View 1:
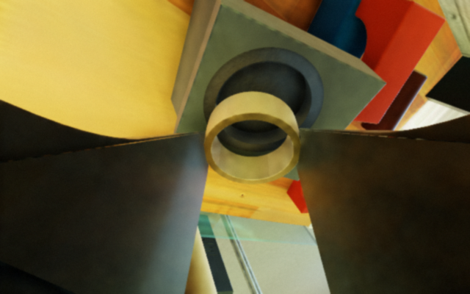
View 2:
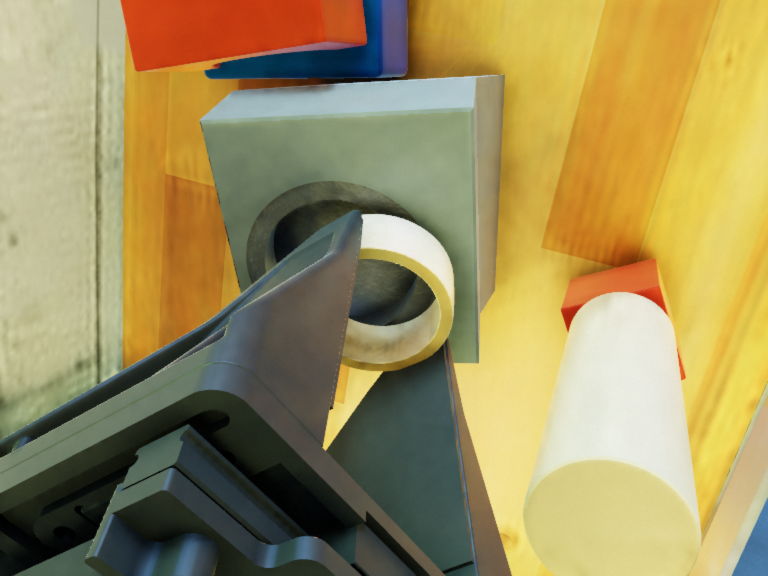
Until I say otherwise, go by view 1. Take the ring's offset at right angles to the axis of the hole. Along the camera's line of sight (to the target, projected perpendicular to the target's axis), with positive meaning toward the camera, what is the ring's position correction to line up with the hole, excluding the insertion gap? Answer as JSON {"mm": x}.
{"mm": 8}
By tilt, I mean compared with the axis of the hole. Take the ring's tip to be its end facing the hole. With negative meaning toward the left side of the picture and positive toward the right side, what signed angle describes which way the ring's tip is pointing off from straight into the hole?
+6°
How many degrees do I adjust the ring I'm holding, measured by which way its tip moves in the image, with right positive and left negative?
-6°
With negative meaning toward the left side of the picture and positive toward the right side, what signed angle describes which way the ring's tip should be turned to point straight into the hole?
-6°
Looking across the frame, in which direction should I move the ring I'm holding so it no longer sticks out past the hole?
To the right.
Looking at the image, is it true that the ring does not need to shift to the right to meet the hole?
No
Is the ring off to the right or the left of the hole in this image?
The left
